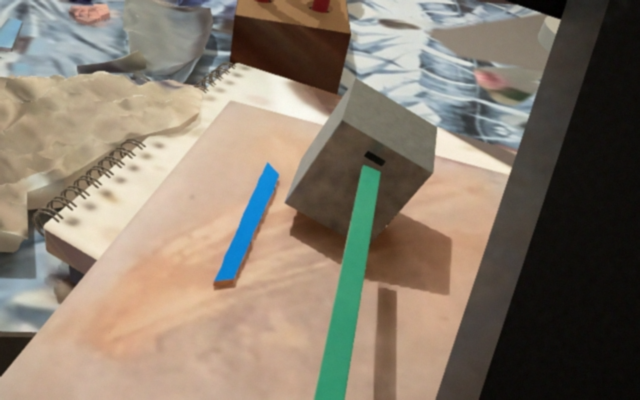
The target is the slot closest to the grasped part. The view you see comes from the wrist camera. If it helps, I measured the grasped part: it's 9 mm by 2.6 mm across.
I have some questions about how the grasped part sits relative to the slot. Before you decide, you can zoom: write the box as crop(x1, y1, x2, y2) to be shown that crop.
crop(350, 120, 450, 220)
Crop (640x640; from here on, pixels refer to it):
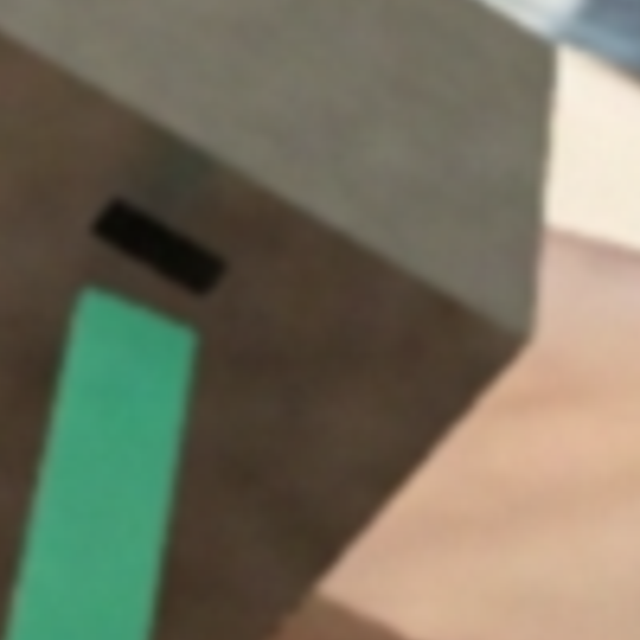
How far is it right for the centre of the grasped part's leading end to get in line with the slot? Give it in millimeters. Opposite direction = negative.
+0.5
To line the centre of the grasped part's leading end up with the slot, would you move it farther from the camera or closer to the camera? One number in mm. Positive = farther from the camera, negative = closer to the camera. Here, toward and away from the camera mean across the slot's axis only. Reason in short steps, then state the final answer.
Leading end at (136, 320), slot at (159, 247)
Gap along the axis ≈ 6.4 mm
Pushed straight in, it lands at (146, 272)
Its miss has a component of 27.0 px farther from the camera
Scale that way ≈ 11.17 px/mm
Offset = 27.0 / 11.17 = 2.4 mm
So: -2.4
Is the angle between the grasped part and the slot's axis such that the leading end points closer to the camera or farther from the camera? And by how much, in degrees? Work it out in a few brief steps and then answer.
If it were straight, the grasped part would be seen about 35° from end-on
It's seen about 23° from end-on
Its back end leans 35 - 23 = 12° closer to the camera, so its leading end points farther from the camera
So: 12° farther
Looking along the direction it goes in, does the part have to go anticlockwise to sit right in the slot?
No
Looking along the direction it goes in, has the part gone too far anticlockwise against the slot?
Yes
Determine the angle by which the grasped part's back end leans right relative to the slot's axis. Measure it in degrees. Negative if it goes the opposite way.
+1
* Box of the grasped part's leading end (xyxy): [72, 283, 199, 357]
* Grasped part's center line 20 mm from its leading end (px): (115, 432)
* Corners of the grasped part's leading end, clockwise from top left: (85, 283), (199, 327), (186, 357), (72, 313)
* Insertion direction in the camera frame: [0.19, -0.60, 0.78]
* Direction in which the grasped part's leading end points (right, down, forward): [0.14, -0.43, 0.89]
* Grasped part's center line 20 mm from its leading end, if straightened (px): (99, 481)
